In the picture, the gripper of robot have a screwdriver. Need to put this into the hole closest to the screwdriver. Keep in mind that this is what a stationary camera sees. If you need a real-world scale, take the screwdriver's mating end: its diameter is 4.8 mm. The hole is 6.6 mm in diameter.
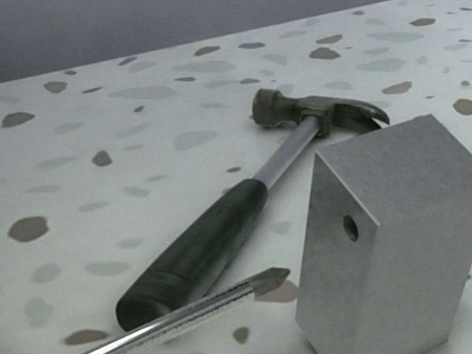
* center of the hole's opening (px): [350, 228]
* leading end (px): [289, 270]
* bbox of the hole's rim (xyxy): [343, 214, 358, 242]
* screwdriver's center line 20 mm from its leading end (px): [208, 308]
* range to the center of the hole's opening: 19.6 cm
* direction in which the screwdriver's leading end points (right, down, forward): [0.73, -0.29, 0.61]
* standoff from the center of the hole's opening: 17 mm
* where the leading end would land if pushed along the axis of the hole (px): [353, 245]
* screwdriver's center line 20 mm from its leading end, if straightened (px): [203, 304]
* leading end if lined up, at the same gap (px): [285, 252]

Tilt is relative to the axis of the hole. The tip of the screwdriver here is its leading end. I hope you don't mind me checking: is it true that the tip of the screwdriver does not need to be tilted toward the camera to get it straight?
No

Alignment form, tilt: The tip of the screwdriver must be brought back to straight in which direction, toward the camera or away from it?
The tip must be brought back 5° toward the camera.

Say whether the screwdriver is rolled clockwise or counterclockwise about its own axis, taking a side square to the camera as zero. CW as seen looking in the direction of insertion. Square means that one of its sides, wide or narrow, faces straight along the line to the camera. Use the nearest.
counterclockwise

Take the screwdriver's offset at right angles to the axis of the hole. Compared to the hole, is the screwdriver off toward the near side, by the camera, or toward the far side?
Toward the far side, 2 mm.

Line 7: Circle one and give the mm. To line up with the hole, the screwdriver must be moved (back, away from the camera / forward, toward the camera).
Forward, toward the camera, 2 mm
